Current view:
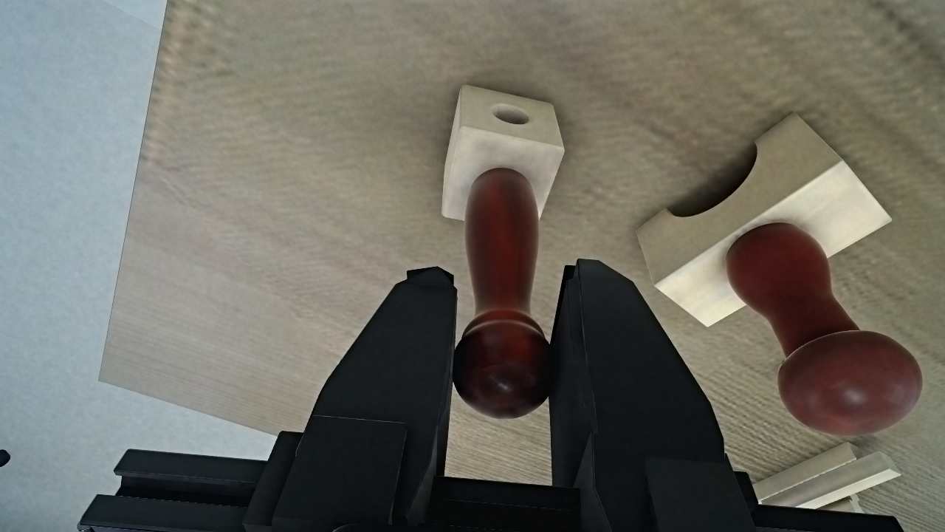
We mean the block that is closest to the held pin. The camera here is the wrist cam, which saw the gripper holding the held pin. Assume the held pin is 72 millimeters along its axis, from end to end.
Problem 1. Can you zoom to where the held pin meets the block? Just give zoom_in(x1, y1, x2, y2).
zoom_in(330, 50, 730, 450)
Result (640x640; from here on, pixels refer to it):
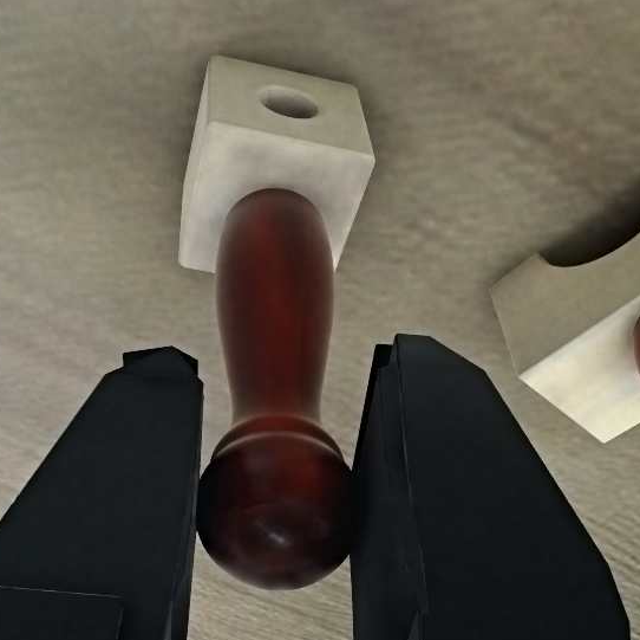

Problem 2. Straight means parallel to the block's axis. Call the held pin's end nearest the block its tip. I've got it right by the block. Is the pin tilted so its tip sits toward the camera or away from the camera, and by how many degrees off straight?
Tip away from the camera, 4.3°

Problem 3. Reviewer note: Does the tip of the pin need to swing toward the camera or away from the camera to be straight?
The tip needs to swing 4.3° toward the camera.

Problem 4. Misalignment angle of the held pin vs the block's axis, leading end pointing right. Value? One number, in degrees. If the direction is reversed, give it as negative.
0.0

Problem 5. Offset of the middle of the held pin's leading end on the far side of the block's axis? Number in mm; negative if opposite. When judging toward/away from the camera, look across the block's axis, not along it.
2.1
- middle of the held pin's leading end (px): [273, 232]
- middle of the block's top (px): [271, 217]
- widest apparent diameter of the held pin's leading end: 104 px
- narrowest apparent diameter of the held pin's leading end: 91 px
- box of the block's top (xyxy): [176, 123, 378, 298]
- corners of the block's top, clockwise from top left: [207, 123], [378, 160], [327, 298], [176, 269]
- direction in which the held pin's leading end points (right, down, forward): [0.04, -0.60, 0.80]
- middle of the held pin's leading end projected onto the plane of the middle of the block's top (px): [273, 227]
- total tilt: 4.3°
